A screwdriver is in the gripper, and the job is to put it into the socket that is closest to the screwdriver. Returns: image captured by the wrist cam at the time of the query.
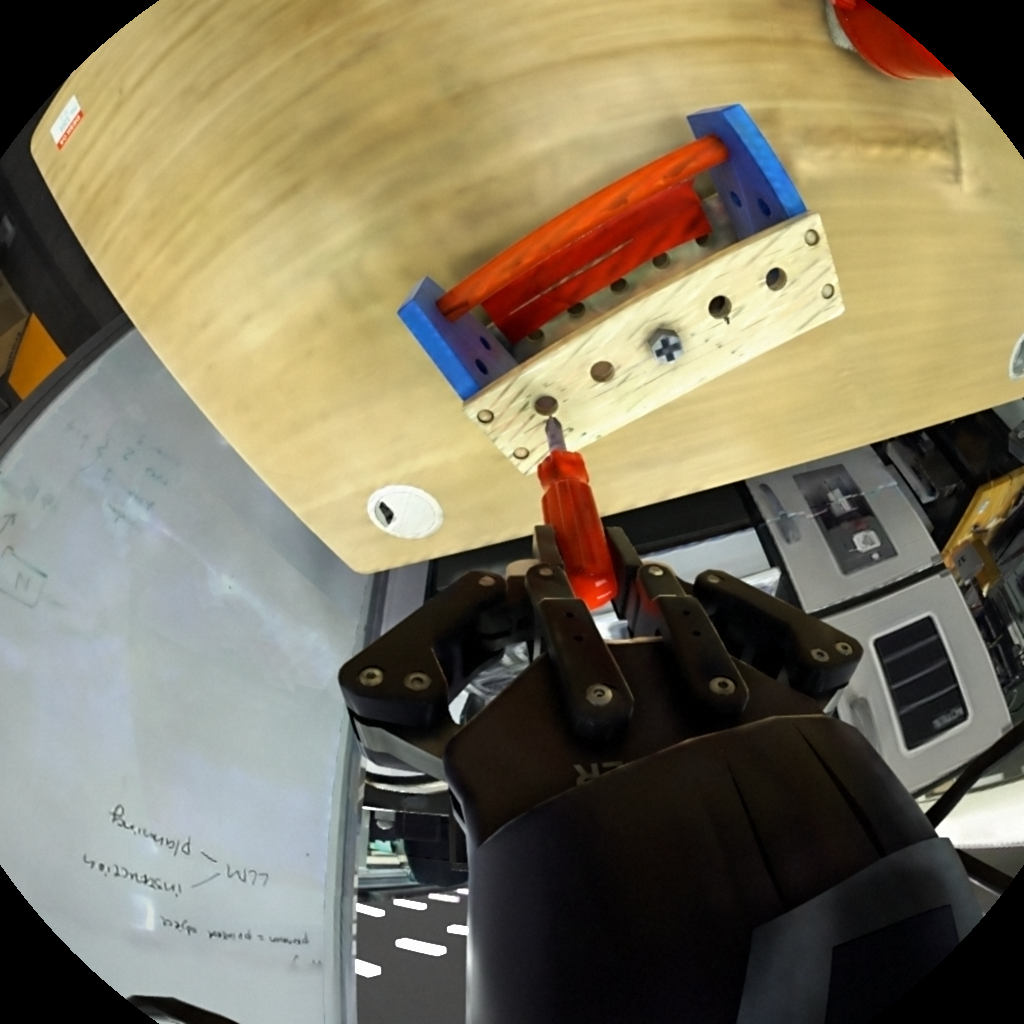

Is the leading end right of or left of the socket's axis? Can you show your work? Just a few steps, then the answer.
Leading end at [551, 418], socket at [546, 406]
Gap along the axis ≈ 9.4 mm
Pushed straight in, it lands at [550, 410]
Its miss has a component of 3.2 px right
Scale that way ≈ 1.63 px/mm
Offset = 3.2 / 1.63 = 2.0 mm
Answer: right
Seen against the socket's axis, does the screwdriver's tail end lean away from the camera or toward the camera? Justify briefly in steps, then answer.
If it were straight, the screwdriver would be seen about 35° from end-on
It's seen about 28° from end-on
Its tail end leans 35 - 28 = 7° toward the camera, so its leading end points away from the camera
Answer: toward
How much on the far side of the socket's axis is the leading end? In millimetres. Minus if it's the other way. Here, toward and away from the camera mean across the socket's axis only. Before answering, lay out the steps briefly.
Leading end at [551, 418], socket at [546, 406]
Gap along the axis ≈ 9.4 mm
Pushed straight in, it lands at [550, 410]
Its miss has a component of 4.3 px away from the camera
Scale that way ≈ 1.35 px/mm
Offset = 4.3 / 1.35 = 3.2 mm
Answer: 3.2
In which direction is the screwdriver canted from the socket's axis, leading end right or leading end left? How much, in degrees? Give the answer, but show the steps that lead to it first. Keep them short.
Leading end at [551, 418]
50 mm back along its center line: [560, 464]
If it were straight, that would be at [558, 474]
The difference has a component of 3.4 px right
At about 1.97 px/mm, that's 3.4 / 1.97 = 1.7 mm
Its tail end leans asin(1.7 / 50) = 2° that way, so its leading end points left
Answer: 2° left
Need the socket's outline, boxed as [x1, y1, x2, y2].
[534, 396, 558, 415]
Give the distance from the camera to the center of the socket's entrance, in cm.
26.5 cm
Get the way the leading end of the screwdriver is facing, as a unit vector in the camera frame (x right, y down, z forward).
[-0.02, -0.64, 0.77]
